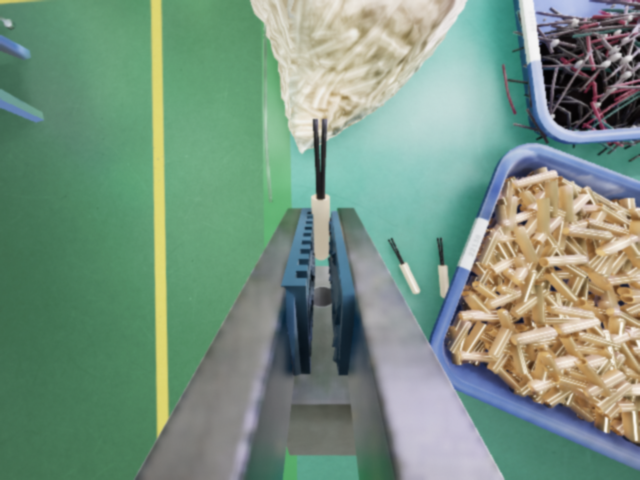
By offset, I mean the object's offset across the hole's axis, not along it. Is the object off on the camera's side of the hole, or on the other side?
the camera's side
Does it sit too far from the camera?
No.
